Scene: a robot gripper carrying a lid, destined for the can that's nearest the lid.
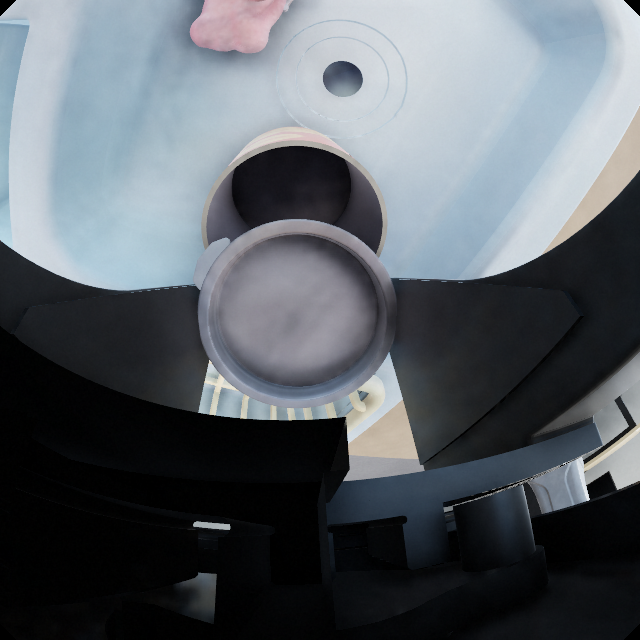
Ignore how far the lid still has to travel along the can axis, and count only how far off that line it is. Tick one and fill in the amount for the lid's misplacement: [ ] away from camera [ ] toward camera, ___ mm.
Away from camera, 25 mm
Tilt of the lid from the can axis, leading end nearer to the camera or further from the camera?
further
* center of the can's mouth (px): [294, 234]
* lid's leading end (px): [297, 316]
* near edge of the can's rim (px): [290, 145]
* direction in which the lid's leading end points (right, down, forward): [-0.08, -0.34, 0.94]
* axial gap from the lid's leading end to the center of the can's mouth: 12 mm
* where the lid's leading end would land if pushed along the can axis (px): [296, 295]
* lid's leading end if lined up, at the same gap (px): [296, 252]
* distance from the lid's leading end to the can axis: 25 mm
